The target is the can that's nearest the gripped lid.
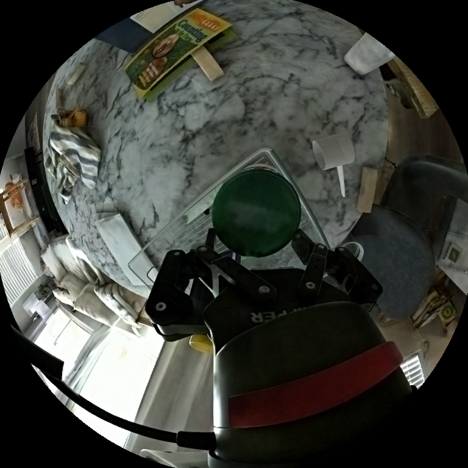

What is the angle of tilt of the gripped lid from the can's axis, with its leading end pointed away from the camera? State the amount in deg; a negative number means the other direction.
8
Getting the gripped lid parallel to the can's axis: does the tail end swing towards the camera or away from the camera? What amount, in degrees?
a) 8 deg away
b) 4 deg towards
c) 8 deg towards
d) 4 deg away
a
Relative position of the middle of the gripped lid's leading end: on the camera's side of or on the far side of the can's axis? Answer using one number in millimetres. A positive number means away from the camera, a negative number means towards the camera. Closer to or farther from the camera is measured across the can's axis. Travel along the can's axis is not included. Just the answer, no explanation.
-1.7
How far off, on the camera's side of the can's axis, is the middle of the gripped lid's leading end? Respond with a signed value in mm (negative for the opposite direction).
1.7
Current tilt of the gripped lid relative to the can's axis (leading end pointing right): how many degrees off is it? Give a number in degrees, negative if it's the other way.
-12
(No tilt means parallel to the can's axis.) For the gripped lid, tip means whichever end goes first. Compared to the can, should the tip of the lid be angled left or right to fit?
Right.
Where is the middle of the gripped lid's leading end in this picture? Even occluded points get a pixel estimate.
(257, 215)
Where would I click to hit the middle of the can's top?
(258, 202)
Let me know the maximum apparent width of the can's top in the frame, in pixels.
70 px
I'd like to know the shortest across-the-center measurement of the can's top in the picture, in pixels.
66 px
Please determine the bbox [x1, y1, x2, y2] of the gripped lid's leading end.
[212, 169, 298, 255]
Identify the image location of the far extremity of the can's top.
(255, 233)
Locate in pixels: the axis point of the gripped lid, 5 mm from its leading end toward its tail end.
(258, 216)
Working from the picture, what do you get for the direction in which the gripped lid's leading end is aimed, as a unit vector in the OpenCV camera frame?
[-0.05, -0.37, 0.93]
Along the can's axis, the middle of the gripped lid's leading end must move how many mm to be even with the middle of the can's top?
Can't tell exactly from this far: roughly 28 to 50 mm. A closer look would help.
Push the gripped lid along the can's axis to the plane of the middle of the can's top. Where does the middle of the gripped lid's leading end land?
(259, 200)
